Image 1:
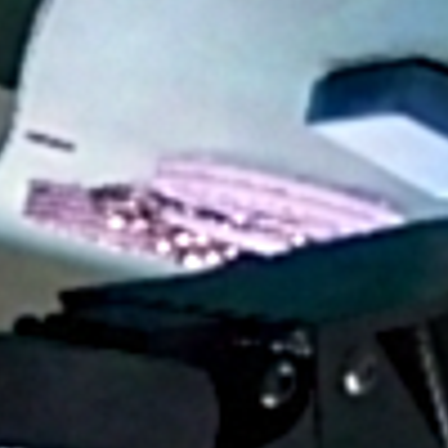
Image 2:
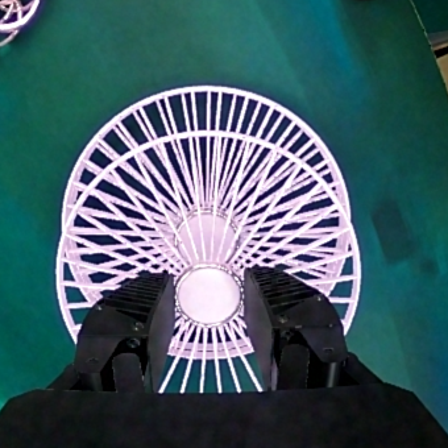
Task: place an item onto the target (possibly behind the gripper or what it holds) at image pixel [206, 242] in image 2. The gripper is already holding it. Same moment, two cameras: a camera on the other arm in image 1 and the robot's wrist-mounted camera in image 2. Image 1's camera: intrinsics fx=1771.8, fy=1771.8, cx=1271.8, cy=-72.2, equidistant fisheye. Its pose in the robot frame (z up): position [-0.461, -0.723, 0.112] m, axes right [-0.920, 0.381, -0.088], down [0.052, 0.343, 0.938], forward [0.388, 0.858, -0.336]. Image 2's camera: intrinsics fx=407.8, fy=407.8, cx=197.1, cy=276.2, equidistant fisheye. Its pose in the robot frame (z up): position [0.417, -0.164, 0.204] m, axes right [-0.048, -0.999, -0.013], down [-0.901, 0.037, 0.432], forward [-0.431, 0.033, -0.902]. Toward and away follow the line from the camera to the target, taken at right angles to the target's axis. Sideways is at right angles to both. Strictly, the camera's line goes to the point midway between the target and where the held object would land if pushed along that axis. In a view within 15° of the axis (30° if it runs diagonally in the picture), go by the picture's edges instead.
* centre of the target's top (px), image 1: [274, 223]
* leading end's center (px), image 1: [290, 240]
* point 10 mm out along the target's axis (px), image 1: [270, 241]
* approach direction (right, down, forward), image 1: [0.09, -0.94, 0.34]
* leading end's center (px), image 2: [208, 286]
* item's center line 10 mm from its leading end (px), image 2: [208, 295]
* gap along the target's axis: 8 mm
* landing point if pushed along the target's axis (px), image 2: [208, 279]
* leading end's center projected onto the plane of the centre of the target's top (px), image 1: [293, 225]
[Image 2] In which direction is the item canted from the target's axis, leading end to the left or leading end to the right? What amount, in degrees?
right, 0.1°
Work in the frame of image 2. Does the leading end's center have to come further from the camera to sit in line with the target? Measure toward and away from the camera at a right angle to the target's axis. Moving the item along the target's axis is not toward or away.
no
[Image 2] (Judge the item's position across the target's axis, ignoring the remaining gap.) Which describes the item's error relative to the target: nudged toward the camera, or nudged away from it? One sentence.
It's nudged away from the camera.
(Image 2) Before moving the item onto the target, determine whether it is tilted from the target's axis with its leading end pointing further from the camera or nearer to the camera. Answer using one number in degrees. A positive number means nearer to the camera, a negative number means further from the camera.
-4.9
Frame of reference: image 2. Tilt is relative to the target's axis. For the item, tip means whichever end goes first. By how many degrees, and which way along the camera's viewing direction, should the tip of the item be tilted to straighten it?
4.9° toward the camera
